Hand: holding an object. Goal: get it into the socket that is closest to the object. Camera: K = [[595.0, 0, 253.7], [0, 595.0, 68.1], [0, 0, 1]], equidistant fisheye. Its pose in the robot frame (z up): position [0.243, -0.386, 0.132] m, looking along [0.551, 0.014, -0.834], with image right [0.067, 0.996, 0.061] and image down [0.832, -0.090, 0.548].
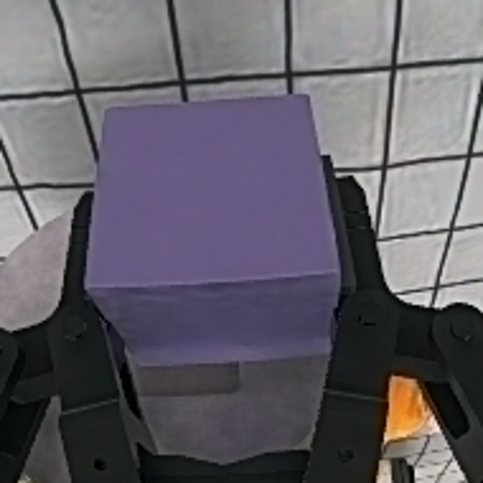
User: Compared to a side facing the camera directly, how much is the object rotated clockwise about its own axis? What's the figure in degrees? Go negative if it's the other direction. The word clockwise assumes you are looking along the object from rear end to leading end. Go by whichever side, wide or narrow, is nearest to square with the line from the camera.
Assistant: +6.6
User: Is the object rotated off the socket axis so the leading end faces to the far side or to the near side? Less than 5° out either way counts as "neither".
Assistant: far side
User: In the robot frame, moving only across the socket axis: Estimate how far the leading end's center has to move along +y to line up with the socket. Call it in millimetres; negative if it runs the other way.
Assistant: -26.3
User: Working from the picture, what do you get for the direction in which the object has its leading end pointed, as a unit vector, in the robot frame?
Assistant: [0.99, -0.01, -0.17]
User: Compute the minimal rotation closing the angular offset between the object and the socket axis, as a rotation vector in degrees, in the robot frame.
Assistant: [0, -10, 1]
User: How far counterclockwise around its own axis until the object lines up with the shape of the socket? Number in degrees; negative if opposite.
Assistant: +0.4
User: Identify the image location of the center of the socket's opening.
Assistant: (145, 322)
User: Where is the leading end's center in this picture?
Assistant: (230, 284)
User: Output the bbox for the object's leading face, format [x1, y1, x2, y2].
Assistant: [137, 206, 334, 367]
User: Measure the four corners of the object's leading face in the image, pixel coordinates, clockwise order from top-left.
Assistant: (143, 218), (312, 206), (334, 354), (137, 367)
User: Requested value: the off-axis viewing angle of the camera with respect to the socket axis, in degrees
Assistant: 34.6
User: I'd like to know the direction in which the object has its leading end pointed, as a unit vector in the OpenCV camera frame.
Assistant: [0.05, 0.73, 0.69]
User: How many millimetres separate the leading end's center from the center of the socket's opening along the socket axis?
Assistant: 13.2 mm
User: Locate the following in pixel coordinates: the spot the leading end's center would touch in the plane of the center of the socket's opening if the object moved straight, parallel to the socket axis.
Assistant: (235, 310)
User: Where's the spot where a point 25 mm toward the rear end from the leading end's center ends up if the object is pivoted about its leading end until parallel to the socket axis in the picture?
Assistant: (221, 224)
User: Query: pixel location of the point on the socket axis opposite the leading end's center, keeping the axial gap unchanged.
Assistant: (136, 297)
